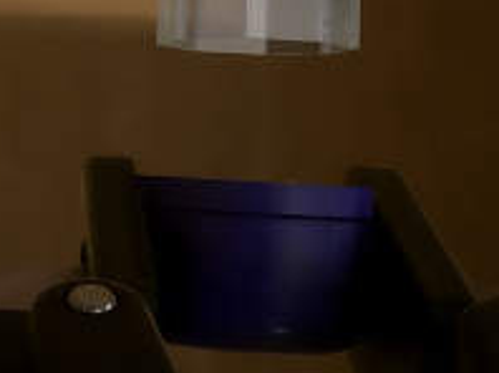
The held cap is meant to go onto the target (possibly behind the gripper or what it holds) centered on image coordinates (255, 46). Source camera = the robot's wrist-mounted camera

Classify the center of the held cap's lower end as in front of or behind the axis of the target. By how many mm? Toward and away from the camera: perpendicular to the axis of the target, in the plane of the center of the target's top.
Hard to tell from this view: somewhere between 5 mm in front and 11 mm behind. I'd look again from closer, or from another side.
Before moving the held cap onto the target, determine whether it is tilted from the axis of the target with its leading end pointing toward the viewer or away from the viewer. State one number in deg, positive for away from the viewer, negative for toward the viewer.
1
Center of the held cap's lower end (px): (248, 181)
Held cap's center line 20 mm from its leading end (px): (241, 341)
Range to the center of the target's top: 16.5 cm
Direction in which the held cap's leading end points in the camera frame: [0.06, -0.99, 0.09]
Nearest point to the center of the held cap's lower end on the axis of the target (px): (251, 180)
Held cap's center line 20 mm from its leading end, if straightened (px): (243, 341)
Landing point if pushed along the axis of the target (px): (251, 45)
